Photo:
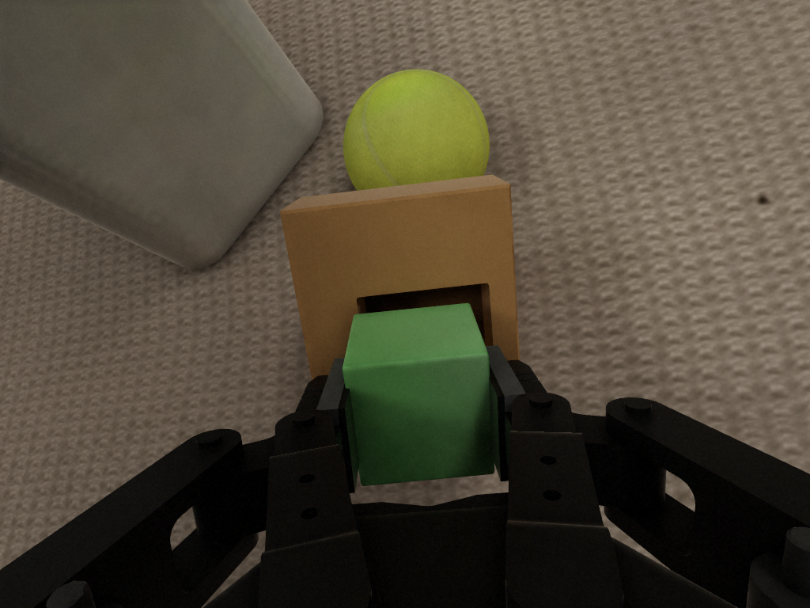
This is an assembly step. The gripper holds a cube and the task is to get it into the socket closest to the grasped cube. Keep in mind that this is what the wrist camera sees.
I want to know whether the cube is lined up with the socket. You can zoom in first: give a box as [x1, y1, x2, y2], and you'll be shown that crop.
[240, 220, 500, 480]
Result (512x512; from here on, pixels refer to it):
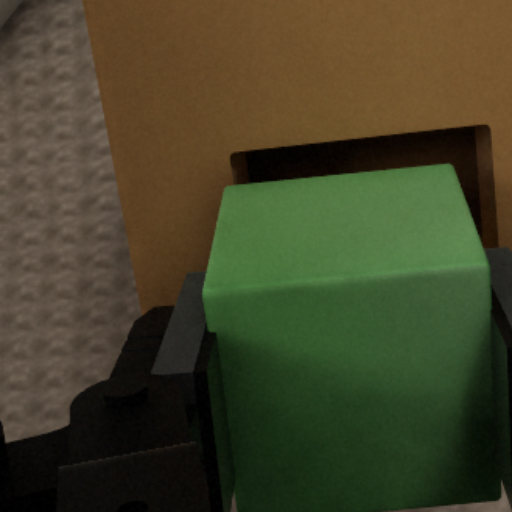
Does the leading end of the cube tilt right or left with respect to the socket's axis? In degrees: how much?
Left, 1°
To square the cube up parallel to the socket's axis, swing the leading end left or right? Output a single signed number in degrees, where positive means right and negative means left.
1
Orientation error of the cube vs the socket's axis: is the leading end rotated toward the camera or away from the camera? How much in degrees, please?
Toward, 2°
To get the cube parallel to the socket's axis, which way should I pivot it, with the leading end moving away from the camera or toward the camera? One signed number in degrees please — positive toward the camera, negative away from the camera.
-2
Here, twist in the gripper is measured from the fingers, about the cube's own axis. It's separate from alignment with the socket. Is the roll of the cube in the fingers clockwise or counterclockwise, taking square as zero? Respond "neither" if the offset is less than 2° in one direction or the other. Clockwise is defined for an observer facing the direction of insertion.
neither
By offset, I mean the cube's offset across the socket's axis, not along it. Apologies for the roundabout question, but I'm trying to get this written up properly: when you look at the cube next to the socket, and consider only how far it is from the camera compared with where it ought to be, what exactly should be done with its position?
Move it closer to the camera
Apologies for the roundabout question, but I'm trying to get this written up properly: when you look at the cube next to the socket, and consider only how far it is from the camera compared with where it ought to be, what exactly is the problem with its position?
It's too far from the camera
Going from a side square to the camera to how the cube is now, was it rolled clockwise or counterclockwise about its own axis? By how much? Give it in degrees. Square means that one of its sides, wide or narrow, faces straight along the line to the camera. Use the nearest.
Counterclockwise, 1°
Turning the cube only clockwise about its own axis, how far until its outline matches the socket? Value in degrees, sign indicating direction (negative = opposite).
-1
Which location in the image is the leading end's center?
(348, 276)
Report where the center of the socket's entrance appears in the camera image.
(372, 259)
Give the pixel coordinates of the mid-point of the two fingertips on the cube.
(353, 336)
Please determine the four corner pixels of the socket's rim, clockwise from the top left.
(228, 152), (490, 123), (506, 358), (263, 383)
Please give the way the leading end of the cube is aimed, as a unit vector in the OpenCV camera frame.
[-0.01, -0.35, 0.94]
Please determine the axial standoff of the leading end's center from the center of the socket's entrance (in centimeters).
0.14 cm
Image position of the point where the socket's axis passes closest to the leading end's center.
(372, 262)
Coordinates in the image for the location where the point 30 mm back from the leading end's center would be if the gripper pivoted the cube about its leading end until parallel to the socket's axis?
(353, 369)
